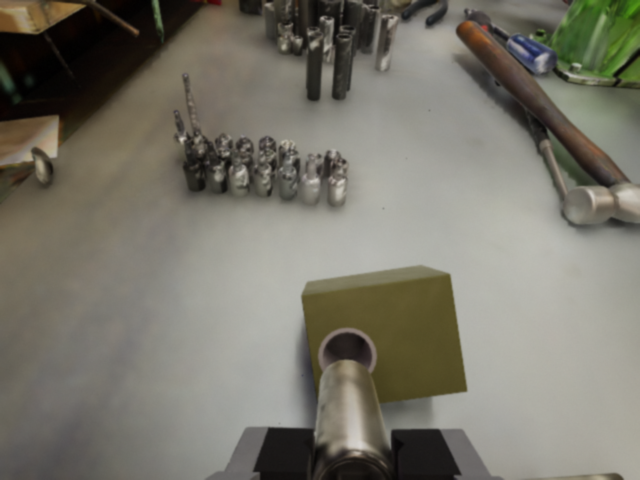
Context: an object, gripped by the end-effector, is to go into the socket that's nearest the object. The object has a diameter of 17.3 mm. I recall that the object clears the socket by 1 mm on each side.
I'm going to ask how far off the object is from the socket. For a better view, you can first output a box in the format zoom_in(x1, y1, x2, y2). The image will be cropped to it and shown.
zoom_in(210, 220, 470, 480)
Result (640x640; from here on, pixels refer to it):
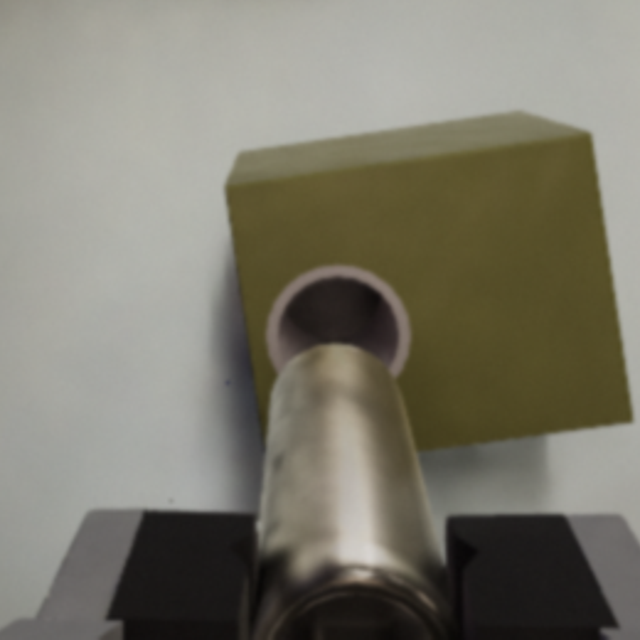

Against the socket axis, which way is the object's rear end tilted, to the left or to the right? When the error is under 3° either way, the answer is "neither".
neither

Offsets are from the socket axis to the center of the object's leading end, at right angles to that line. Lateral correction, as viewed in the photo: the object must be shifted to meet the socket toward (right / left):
Right

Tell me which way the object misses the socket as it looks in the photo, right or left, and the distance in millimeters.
Left, 2 millimeters

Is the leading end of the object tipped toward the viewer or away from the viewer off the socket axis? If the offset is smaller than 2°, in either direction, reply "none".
none

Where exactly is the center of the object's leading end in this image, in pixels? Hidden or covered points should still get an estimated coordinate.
[335, 405]

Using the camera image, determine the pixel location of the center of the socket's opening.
[338, 335]

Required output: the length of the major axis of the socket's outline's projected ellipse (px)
122 px

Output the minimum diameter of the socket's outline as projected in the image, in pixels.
118 px

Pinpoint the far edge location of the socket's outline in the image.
[347, 395]

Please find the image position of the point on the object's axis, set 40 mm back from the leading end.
[350, 599]

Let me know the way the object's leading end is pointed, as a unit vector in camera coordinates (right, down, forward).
[0.04, -0.04, 1.00]

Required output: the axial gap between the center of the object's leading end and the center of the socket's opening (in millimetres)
26 mm

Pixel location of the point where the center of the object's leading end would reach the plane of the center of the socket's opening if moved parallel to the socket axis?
[327, 340]

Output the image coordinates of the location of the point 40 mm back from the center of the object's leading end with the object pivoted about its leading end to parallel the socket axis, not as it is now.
[359, 587]
